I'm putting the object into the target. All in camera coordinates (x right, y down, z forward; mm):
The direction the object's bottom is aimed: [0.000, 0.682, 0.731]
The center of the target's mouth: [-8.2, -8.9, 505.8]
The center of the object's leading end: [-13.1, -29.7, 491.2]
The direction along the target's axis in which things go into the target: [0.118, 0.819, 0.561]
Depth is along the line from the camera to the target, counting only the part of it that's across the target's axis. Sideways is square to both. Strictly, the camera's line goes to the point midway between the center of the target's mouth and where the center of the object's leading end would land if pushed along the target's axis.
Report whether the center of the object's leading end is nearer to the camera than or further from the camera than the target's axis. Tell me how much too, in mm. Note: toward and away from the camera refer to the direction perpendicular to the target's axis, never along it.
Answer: Nearer, 0.1 mm
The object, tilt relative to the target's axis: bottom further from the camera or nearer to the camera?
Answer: Further
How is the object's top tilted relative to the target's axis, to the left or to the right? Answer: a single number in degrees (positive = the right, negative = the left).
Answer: +5
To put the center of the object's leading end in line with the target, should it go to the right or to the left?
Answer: Right
